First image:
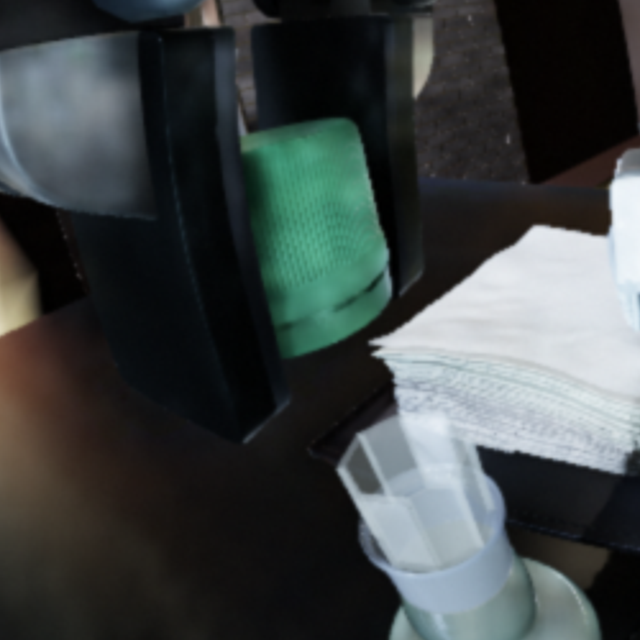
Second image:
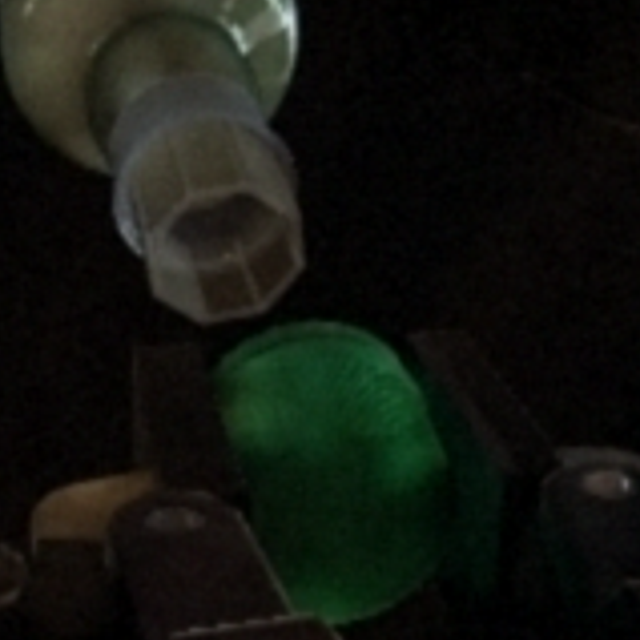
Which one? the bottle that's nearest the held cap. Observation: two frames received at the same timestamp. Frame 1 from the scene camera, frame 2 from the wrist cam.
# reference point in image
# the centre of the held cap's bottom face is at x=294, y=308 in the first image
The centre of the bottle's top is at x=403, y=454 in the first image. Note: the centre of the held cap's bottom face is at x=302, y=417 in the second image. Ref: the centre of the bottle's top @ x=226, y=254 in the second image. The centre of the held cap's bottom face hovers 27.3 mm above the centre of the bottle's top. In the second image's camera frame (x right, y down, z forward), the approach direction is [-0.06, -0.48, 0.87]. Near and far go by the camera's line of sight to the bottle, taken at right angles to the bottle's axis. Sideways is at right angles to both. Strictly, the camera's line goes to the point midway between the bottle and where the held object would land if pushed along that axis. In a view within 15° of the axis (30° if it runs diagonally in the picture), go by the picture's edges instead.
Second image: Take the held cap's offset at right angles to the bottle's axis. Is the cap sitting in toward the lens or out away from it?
out
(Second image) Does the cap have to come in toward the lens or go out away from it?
in
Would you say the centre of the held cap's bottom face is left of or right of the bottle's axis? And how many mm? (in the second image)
2.0 mm right
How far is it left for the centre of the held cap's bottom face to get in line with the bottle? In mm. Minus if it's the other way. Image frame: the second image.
2.0
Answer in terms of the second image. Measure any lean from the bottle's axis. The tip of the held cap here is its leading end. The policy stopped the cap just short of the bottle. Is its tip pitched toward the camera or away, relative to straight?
Its tip is pitched away from the camera.
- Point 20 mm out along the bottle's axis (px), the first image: x=359, y=344
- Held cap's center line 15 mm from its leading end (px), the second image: x=328, y=499
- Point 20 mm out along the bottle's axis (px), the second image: x=257, y=346
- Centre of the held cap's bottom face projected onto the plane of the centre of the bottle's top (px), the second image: x=255, y=286
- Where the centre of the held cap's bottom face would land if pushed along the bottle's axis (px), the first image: x=362, y=466
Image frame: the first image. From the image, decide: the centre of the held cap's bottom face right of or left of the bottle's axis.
Left
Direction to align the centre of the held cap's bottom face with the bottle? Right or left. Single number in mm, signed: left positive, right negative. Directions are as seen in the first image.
-6.2
